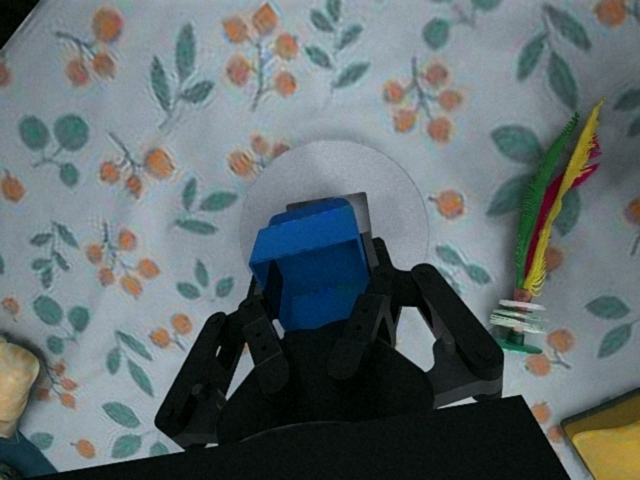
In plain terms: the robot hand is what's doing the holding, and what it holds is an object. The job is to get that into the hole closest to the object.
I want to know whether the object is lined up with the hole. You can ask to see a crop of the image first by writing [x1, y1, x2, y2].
[200, 120, 420, 340]
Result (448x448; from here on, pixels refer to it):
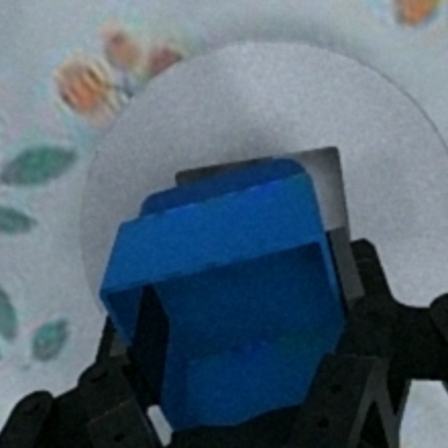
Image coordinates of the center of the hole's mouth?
(267, 240)
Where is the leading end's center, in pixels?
(240, 247)
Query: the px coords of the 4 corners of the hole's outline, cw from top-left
(173, 172), (338, 144), (361, 307), (203, 328)
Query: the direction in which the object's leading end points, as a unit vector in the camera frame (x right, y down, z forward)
[-0.02, -0.53, 0.85]
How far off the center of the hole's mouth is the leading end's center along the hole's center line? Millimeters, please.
Can't tell exactly when looking along the axis: about 0 to 23 mm. A look from the side would help.
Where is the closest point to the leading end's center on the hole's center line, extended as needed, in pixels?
(265, 247)
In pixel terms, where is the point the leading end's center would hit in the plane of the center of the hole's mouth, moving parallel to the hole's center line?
(244, 239)
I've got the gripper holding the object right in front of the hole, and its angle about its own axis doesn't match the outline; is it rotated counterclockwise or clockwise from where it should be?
It's rotated 6° counterclockwise from where it should be.
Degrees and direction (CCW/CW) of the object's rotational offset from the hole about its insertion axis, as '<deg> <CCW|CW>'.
6 CCW
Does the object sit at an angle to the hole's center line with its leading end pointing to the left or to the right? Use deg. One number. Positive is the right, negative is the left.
-6
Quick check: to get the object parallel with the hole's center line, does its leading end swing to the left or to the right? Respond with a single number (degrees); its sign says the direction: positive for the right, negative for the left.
6
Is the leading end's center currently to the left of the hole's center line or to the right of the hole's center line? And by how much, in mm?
9 mm left
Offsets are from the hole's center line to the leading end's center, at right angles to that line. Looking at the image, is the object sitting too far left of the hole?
Yes
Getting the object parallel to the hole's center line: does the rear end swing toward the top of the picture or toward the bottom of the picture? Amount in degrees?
22 degrees up
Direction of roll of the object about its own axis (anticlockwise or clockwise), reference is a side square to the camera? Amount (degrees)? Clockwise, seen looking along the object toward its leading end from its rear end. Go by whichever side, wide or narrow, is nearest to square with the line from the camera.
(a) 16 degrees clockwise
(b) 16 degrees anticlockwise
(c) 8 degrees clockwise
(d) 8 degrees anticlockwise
b
